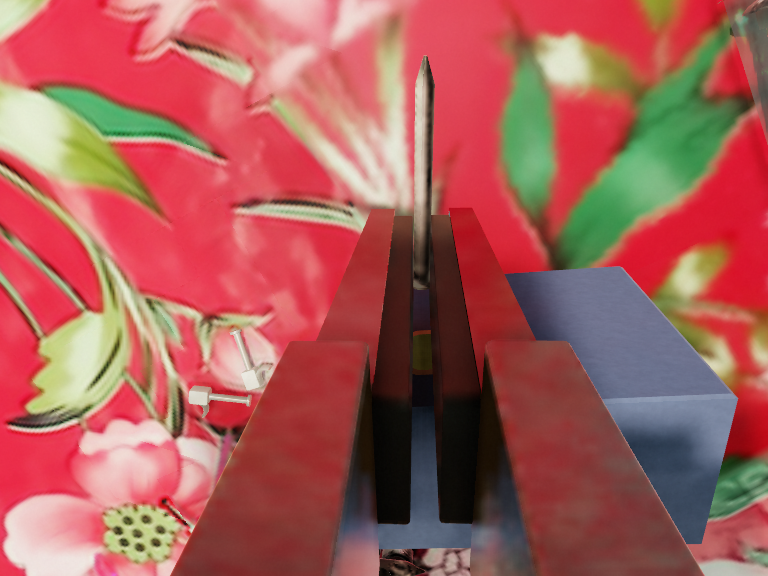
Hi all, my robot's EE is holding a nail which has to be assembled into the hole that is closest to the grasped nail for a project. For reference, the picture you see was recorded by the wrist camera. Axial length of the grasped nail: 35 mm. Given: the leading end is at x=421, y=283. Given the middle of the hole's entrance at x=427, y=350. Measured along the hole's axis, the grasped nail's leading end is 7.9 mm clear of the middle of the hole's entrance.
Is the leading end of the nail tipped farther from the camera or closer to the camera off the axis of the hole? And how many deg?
Farther, 6 degrees

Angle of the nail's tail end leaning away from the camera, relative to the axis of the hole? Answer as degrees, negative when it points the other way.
-6

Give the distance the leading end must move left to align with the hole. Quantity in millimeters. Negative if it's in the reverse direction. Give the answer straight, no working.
-0.1

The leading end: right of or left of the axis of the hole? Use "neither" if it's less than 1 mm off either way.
neither

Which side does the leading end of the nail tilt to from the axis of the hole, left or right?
Left

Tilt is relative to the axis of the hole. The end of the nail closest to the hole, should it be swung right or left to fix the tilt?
It should be swung right.

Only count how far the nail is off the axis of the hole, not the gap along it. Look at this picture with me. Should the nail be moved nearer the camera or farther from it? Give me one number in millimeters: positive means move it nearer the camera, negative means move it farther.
+8.3 mm

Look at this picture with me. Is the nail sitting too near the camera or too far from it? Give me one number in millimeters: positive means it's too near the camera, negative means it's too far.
-8.3 mm
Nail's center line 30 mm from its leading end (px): x=424, y=93
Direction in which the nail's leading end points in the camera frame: [0.02, 0.84, 0.54]
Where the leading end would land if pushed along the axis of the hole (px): x=424, y=324
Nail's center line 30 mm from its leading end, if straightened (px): x=406, y=90
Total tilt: 8 degrees
